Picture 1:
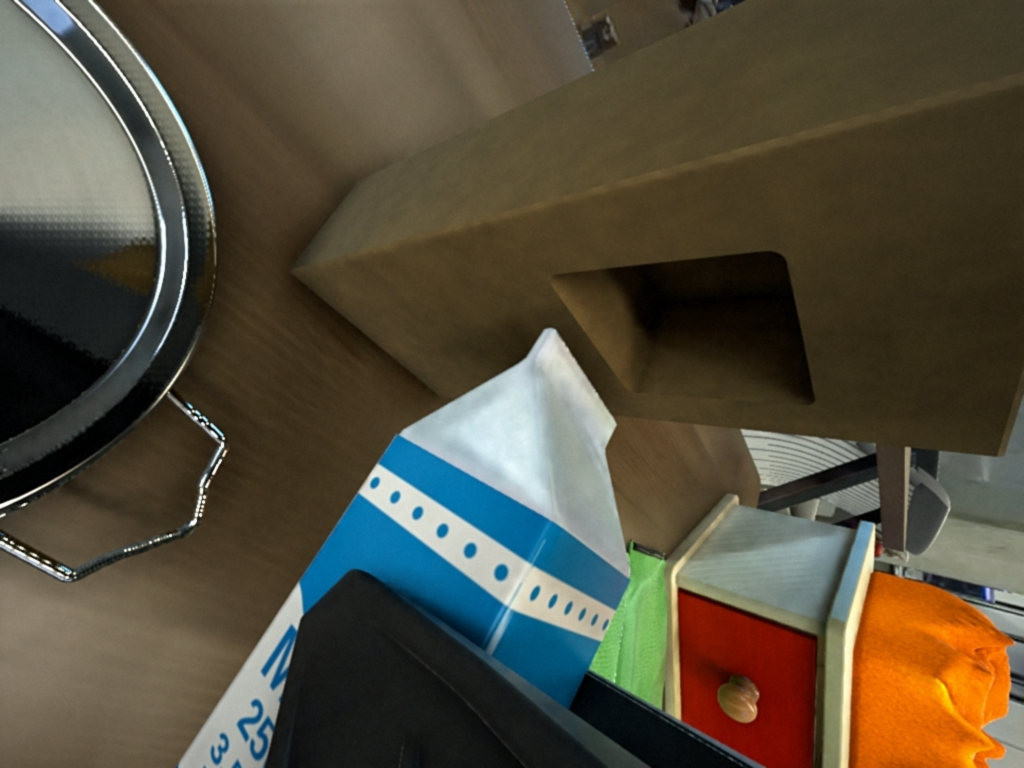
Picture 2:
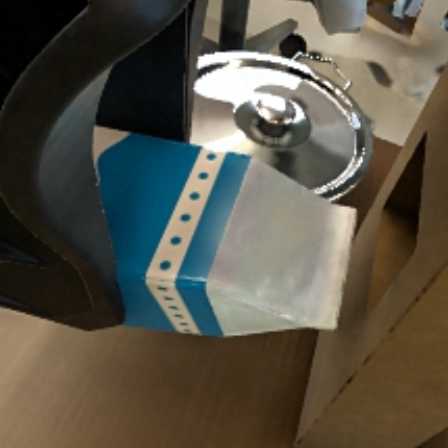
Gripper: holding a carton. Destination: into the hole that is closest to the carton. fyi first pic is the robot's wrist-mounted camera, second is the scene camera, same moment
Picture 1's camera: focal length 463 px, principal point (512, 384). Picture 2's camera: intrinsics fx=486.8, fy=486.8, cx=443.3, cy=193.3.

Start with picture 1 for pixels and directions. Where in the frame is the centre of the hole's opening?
(680, 341)
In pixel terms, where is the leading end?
(587, 379)
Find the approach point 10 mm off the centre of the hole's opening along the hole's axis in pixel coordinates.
(666, 386)
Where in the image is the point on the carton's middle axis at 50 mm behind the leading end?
(461, 602)
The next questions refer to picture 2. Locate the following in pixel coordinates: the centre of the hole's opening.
(395, 224)
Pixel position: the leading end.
(348, 265)
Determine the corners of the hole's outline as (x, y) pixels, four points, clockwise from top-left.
(427, 126), (416, 249), (364, 322), (382, 208)
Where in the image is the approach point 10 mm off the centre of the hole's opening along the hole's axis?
(360, 214)
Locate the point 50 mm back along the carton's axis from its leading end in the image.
(163, 237)
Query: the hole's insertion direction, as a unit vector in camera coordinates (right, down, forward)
[0.91, 0.29, 0.28]
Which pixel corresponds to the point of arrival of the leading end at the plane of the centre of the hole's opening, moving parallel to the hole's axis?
(372, 271)
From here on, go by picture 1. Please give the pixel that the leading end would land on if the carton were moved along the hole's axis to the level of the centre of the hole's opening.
(597, 352)
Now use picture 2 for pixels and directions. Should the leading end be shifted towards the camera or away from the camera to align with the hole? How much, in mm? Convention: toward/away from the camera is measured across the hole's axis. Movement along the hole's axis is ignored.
towards, 13.7 mm
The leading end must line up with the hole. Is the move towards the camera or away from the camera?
towards
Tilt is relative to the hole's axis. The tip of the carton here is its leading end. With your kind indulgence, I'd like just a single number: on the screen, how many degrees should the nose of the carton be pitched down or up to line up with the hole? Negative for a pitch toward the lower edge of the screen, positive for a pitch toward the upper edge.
-6°
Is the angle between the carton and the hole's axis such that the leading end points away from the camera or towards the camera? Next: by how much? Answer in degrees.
towards, 7 degrees
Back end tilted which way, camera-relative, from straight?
Away from the camera.
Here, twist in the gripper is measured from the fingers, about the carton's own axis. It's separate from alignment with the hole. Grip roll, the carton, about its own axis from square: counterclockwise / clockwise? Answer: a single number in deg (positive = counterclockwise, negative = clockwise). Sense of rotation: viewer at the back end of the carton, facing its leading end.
-7
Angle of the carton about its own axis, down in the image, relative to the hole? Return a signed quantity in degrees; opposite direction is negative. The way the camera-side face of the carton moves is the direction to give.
+7
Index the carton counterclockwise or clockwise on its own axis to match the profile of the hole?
counterclockwise
